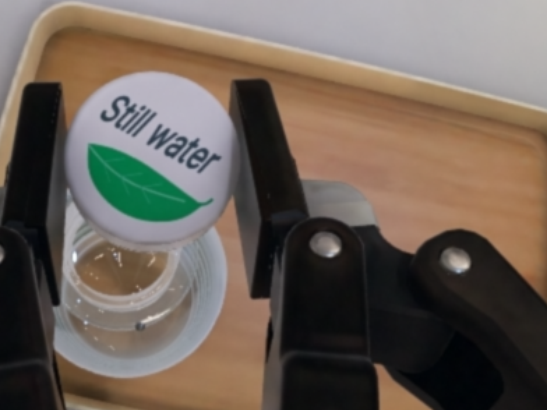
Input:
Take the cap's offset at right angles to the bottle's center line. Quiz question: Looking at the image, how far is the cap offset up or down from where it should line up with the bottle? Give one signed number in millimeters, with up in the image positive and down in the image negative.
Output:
+14 mm
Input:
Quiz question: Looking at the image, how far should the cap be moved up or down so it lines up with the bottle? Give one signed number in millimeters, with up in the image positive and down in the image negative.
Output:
-14 mm
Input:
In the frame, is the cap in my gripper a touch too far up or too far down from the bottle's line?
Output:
up
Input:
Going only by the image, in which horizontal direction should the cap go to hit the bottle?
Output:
Leftward
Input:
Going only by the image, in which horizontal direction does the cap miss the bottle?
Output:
Rightward
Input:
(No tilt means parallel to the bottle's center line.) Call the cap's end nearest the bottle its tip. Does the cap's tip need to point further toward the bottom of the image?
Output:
Yes
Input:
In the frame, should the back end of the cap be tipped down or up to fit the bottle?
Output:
up
